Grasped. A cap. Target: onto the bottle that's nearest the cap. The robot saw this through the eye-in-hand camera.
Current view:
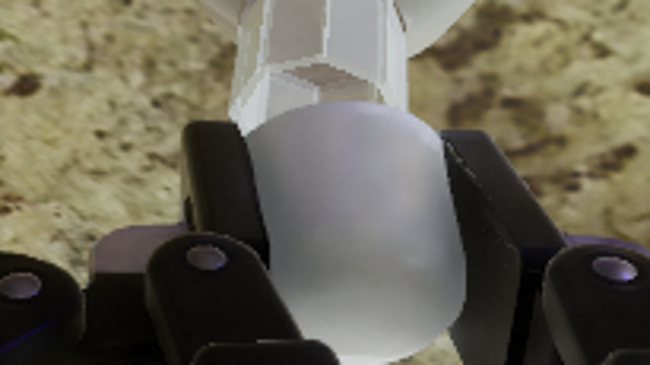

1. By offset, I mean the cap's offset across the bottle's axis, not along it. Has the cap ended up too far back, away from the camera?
Yes
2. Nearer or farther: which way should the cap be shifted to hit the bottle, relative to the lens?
Nearer
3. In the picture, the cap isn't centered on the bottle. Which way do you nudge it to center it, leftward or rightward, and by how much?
Leftward, 3 mm
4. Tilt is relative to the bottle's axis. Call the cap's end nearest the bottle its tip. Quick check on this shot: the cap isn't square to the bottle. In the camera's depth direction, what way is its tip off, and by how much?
Toward the camera, 6°
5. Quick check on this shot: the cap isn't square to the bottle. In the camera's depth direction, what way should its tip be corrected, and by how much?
Away from the camera, 6°
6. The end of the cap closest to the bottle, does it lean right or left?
It leans left.
